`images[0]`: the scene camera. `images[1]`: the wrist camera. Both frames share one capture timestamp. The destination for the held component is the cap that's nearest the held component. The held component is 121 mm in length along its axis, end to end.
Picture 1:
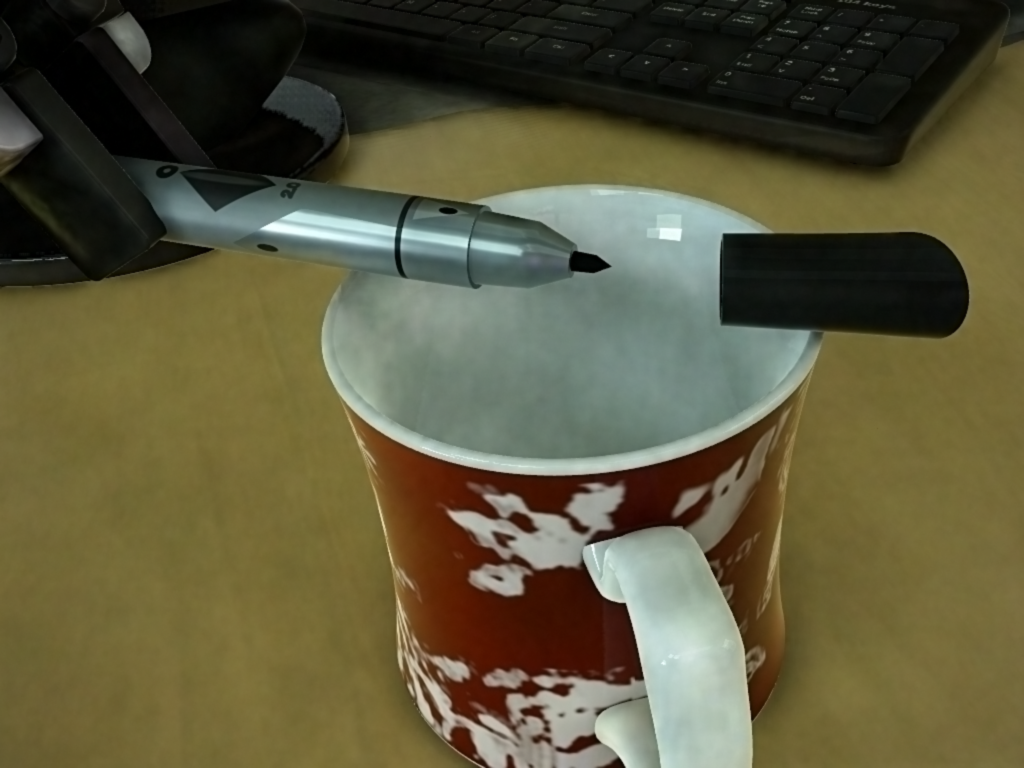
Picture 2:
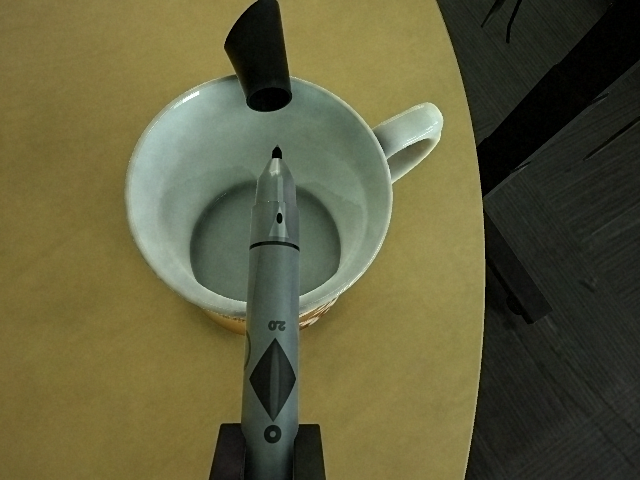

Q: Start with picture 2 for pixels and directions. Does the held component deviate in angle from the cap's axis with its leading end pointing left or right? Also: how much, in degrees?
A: Right, 10 degrees
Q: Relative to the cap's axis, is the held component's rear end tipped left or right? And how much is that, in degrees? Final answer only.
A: Left, 10 degrees
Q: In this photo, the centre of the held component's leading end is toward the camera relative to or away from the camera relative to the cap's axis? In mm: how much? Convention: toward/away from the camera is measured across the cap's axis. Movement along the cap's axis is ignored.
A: Toward, 2.7 mm
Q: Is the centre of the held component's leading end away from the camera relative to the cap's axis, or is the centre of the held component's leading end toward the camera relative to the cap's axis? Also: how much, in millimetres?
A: Toward, 2.7 mm
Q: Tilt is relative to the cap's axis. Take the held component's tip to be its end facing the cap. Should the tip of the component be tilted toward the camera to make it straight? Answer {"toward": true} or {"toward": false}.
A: {"toward": true}
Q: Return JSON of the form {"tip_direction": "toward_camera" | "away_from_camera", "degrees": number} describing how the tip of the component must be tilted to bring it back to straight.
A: {"tip_direction": "toward_camera", "degrees": 4}
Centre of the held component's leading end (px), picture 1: (612, 266)
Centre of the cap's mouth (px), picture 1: (721, 280)
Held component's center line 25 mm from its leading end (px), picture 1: (476, 246)
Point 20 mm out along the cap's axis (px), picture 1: (604, 280)
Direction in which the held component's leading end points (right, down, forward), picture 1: [0.95, 0.17, -0.27]
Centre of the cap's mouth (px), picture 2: (269, 99)
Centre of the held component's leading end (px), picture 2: (277, 144)
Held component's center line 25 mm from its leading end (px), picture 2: (275, 214)
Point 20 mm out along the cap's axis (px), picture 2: (278, 151)
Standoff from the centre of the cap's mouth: 18.7 mm
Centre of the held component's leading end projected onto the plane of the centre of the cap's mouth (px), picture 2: (269, 94)
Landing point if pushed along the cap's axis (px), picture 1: (721, 266)
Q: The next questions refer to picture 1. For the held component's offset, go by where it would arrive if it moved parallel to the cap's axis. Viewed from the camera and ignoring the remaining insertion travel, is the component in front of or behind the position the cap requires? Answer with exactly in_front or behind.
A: in_front
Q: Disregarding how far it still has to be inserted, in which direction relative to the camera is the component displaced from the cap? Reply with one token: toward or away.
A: toward
